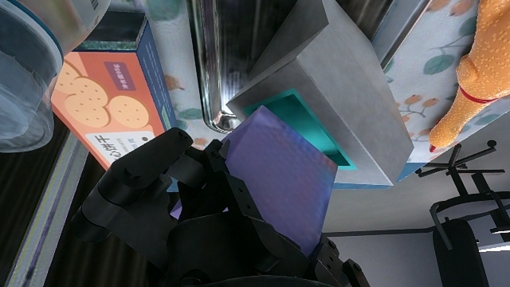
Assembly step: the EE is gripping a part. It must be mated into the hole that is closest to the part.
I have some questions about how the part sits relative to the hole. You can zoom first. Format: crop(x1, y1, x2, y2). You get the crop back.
crop(170, 20, 380, 230)
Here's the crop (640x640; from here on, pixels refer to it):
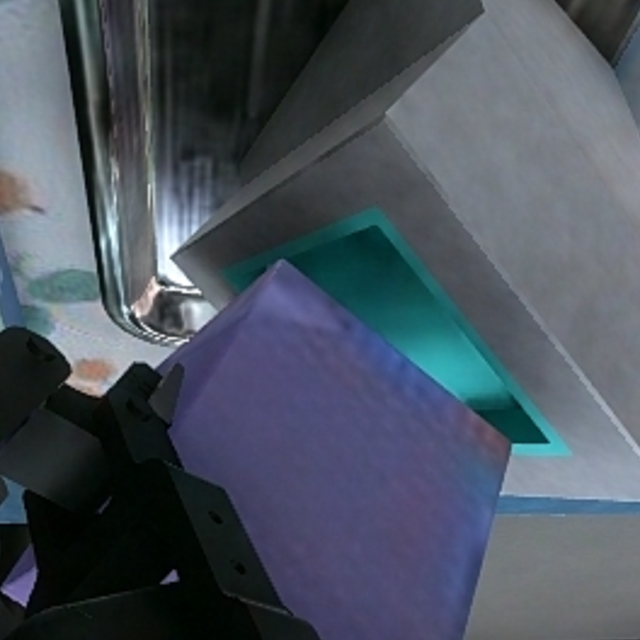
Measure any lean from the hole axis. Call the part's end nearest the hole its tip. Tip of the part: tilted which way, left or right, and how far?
11° to the left
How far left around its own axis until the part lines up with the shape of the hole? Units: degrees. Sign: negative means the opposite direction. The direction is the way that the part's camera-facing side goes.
-9
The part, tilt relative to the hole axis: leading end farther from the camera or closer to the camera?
Farther
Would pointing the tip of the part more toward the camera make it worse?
No
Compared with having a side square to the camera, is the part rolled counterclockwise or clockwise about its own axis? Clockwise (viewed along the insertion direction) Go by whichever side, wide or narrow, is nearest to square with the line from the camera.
Clockwise
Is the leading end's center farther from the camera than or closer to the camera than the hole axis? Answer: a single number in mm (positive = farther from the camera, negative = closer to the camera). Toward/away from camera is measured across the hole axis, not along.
-4
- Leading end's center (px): (311, 405)
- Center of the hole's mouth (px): (375, 352)
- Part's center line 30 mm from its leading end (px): (267, 499)
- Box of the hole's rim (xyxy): [233, 212, 551, 448]
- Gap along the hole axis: 26 mm
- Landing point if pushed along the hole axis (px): (368, 338)
